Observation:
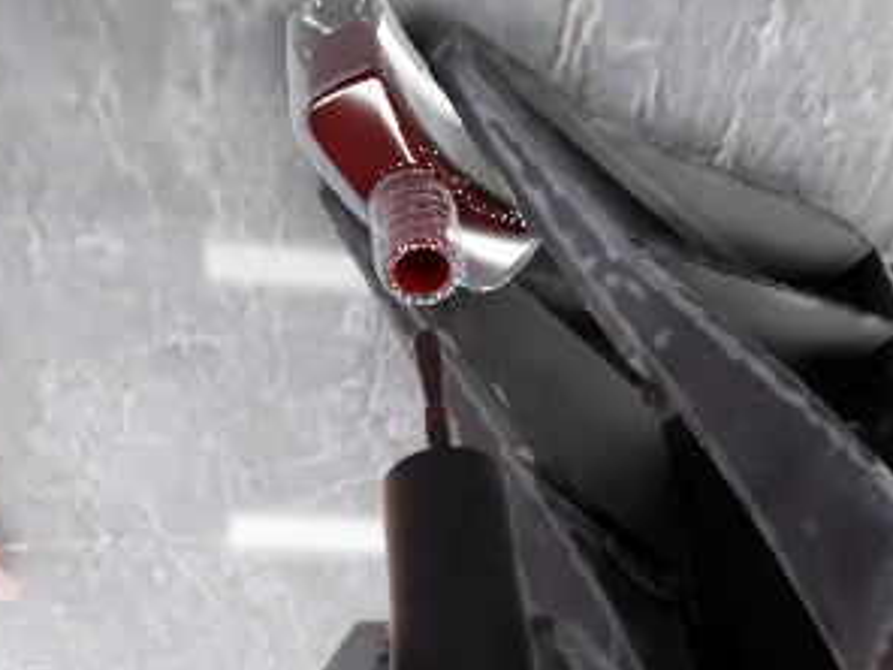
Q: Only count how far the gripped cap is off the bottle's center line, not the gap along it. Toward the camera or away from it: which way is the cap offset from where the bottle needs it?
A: Away

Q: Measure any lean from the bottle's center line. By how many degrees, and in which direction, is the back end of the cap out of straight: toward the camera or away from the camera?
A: 3°, away from the camera
